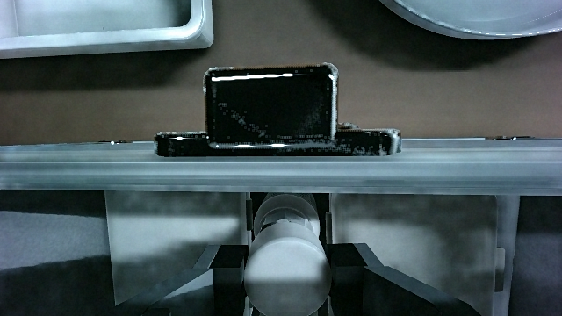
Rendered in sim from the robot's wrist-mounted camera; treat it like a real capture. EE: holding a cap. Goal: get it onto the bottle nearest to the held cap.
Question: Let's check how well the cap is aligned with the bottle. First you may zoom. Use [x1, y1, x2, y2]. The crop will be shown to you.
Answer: [230, 180, 360, 310]
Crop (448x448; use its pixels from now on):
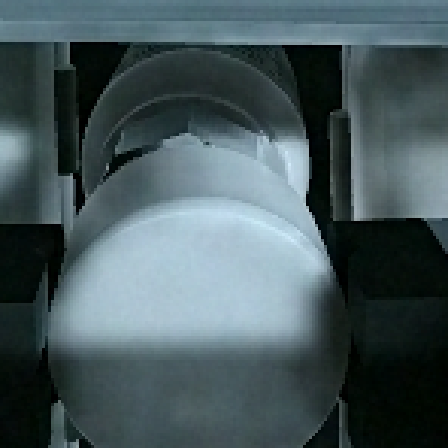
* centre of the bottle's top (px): (182, 231)
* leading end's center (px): (194, 269)
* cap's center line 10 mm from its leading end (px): (197, 323)
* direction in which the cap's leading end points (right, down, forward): [-0.01, -0.11, 0.99]
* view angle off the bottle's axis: 28°
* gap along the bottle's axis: 4.7 mm
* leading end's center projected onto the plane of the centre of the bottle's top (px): (196, 247)
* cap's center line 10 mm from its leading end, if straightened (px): (186, 323)

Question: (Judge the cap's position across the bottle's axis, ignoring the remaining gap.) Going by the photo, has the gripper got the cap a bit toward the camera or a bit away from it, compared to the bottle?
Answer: A bit away from the camera, 1.7 mm.

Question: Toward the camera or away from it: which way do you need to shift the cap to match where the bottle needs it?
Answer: Toward
